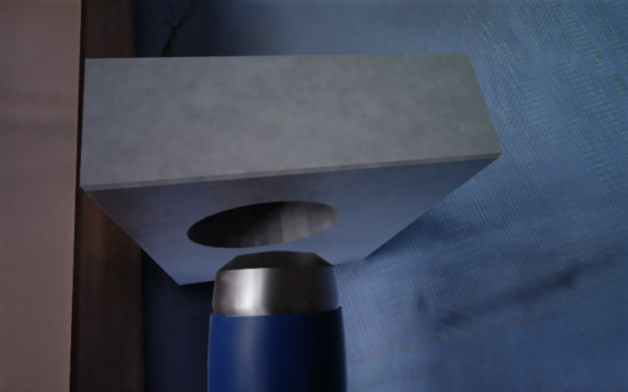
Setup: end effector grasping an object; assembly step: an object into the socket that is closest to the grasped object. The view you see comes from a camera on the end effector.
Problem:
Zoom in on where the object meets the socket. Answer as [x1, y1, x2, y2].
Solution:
[160, 102, 450, 392]
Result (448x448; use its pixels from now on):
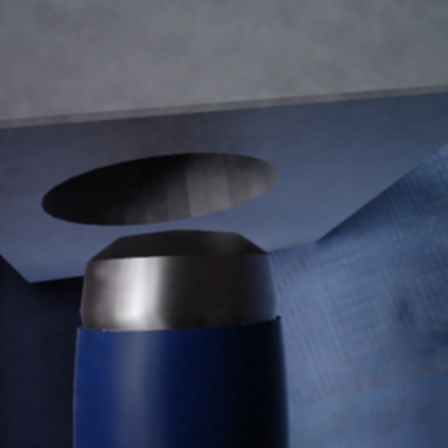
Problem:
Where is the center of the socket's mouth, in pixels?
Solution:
(163, 194)
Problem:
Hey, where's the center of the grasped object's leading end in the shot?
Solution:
(179, 229)
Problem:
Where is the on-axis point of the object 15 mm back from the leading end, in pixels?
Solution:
(181, 345)
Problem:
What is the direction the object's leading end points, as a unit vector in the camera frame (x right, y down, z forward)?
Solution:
[-0.04, -0.98, 0.21]
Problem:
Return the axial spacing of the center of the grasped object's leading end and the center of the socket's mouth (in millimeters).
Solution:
5
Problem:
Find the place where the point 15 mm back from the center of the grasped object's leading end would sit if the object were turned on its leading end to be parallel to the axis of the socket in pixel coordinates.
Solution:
(194, 344)
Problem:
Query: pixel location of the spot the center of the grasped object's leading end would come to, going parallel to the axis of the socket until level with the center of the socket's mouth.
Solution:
(175, 196)
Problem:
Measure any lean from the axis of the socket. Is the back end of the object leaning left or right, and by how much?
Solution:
Left, 6°
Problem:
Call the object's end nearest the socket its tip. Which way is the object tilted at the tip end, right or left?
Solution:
Right
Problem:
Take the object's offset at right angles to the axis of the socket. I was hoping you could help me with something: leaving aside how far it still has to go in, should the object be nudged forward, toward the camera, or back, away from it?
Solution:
forward
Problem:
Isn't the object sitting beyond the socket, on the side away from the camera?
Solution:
Yes
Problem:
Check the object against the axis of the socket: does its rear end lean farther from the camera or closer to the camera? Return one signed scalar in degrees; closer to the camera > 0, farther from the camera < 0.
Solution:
-8
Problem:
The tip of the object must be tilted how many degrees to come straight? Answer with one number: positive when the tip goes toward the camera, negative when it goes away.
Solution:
-8°
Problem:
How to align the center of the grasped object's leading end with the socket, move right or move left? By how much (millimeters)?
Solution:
2 mm left
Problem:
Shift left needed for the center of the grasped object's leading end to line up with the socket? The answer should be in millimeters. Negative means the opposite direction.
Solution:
2
